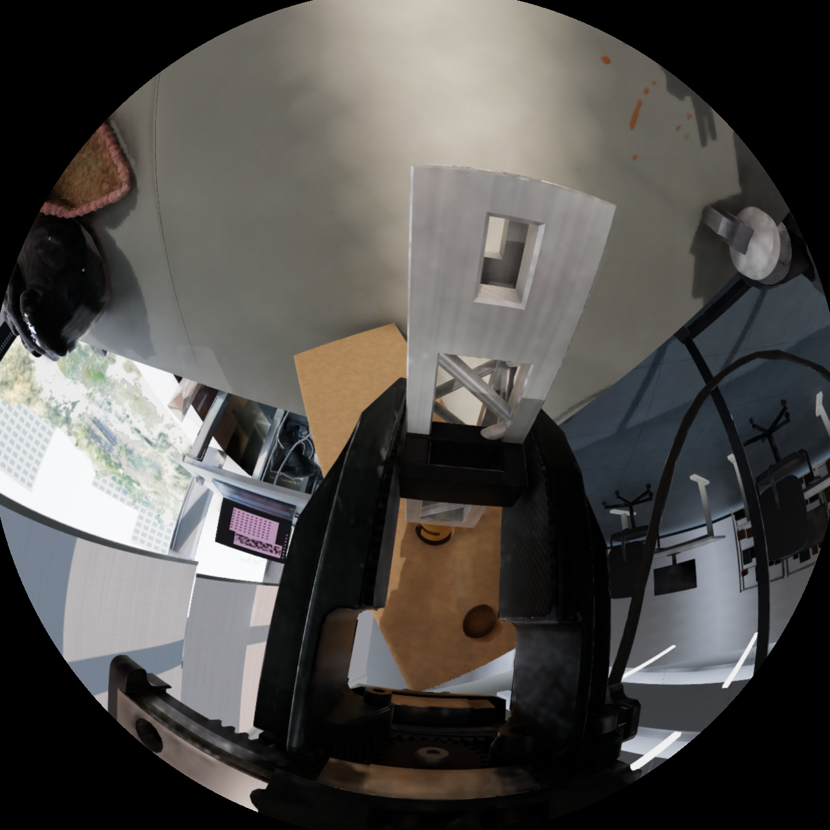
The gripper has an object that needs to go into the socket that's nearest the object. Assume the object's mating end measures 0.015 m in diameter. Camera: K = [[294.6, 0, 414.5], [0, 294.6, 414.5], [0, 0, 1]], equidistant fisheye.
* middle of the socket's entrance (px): [435, 526]
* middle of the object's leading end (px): [434, 524]
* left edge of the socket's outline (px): [414, 526]
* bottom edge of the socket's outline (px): [435, 545]
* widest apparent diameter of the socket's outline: 40 px
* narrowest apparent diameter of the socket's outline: 38 px
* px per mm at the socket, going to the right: 2.2
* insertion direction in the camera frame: [0.01, 0.55, 0.84]
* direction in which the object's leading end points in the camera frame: [-0.03, 0.65, 0.76]
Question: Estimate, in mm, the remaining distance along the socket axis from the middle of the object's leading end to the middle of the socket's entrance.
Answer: Unclear from nearly end-on: about 7 to 22 mm. A look from the side would help.
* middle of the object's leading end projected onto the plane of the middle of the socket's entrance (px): [433, 529]
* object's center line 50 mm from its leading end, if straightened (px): [444, 485]
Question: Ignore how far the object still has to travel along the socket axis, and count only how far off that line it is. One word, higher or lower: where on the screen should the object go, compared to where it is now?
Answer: higher
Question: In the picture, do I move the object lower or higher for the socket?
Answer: Move it higher in the picture.
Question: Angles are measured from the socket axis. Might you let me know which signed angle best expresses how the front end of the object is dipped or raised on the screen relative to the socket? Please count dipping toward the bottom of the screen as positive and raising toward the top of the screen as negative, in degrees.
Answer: +7°
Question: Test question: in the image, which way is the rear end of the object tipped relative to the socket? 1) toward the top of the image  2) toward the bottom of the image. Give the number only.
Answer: 1
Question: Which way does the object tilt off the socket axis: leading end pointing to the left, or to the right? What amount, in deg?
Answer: left, 2°
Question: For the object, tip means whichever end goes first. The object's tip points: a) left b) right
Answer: a
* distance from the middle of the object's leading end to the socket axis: 2 mm
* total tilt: 8°
